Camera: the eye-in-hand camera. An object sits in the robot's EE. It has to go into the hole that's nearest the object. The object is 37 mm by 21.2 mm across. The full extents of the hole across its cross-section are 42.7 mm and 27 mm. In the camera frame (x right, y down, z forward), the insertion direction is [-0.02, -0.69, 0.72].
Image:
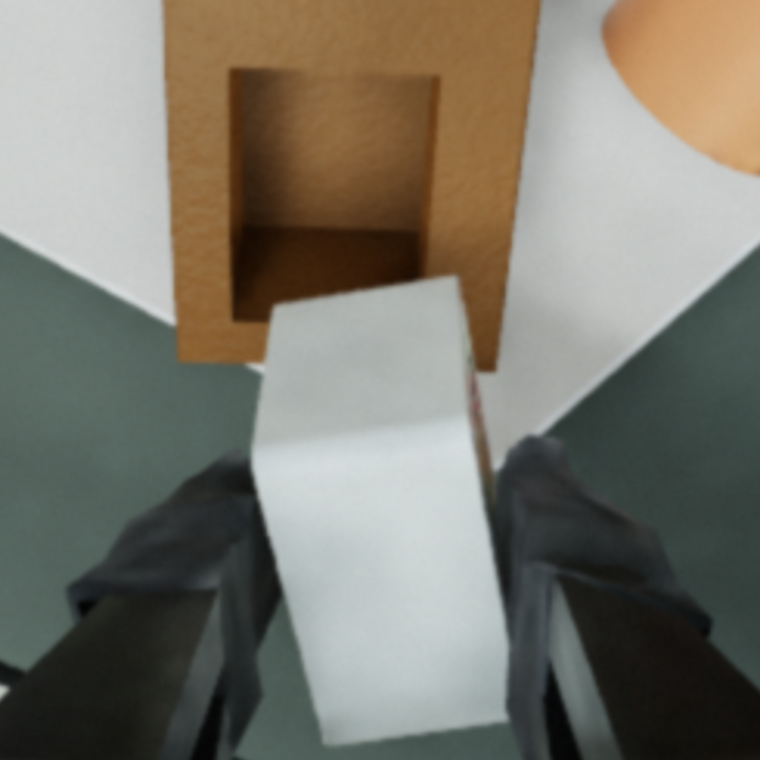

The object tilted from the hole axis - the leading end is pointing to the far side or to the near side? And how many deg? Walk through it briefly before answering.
If it were straight, the object would be seen about 45° from end-on
It's seen about 29° from end-on
Its tail end leans 45 - 29 = 16° to the near side, so its leading end points to the far side
Answer: far side, 16°
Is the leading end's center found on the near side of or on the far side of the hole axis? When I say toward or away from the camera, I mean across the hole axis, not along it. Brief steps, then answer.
Leading end at x=393, y=421, hole at x=330, y=205
Gap along the axis ≈ 37.9 mm
Pushed straight in, it lands at x=394, y=223
Its miss has a component of 16.6 px to the far side
Scale that way ≈ 5.9 px/mm
Offset = 16.6 / 5.9 = 2.8 mm
Answer: far side
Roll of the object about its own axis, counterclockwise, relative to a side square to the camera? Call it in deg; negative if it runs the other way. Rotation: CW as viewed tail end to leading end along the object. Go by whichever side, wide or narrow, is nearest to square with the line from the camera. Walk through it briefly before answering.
Across its leading end, its midline runs from x=306, y=435 to x=482, y=407
Square to the camera, that would run from x=304, y=421 to x=483, y=421
So it's rolled about 10° counterclockwise
Answer: 10
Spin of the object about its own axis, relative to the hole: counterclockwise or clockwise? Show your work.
Across its leading end, its midline runs from x=306, y=435 to x=482, y=407
Matched to the hole, that would run from x=304, y=417 to x=483, y=425
So it's rolled about 13° counterclockwise
Answer: counterclockwise
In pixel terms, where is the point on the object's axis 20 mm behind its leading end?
x=394, y=511
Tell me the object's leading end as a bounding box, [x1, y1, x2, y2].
[274, 268, 504, 560]
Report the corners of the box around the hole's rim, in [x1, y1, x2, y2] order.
[227, 67, 441, 328]
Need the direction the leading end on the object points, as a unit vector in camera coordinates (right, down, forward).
[-0.03, -0.47, 0.88]
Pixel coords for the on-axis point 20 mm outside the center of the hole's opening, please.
x=325, y=302
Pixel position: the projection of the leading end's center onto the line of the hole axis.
x=320, y=402
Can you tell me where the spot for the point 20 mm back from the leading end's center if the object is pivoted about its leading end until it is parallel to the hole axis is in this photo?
x=393, y=549
